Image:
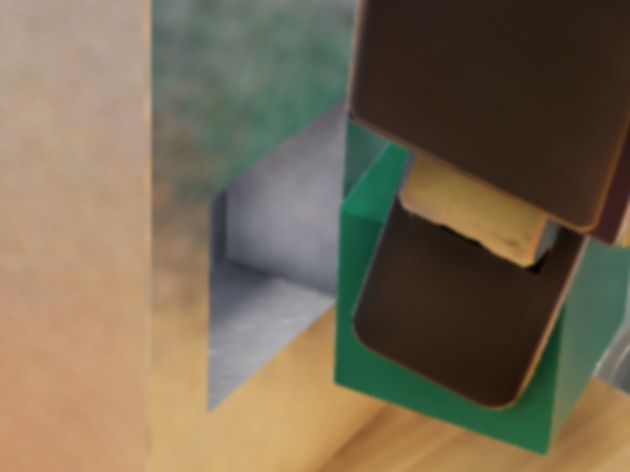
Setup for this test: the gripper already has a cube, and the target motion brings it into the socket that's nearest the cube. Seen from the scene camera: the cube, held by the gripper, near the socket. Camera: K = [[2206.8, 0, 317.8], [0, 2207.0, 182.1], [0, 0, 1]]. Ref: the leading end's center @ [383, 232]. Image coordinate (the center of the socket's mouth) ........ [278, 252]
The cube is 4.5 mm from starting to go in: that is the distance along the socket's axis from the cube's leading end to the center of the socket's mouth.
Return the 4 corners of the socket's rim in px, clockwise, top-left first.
[210, 197], [348, 93], [337, 300], [207, 415]
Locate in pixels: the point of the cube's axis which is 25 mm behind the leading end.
[566, 290]
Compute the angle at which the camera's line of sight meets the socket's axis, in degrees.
63.8 degrees
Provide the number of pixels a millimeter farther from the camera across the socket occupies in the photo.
3.6
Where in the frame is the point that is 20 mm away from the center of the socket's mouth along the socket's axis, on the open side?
[421, 304]
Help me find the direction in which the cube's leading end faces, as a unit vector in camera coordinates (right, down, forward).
[-0.90, -0.28, 0.33]
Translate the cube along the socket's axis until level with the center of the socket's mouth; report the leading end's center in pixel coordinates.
[353, 221]
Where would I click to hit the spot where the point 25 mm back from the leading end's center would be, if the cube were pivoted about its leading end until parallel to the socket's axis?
[558, 293]
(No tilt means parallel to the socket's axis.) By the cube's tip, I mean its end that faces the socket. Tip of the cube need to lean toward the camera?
No
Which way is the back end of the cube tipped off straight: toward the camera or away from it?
The back end is tipped away from the camera.
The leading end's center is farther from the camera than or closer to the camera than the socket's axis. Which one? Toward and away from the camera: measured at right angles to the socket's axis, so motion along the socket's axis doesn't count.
farther
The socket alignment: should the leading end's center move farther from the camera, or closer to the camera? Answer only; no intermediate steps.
closer
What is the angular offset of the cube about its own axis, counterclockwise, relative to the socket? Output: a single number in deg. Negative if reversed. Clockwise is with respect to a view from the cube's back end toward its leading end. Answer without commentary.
+6.8
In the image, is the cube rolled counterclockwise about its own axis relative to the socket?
yes
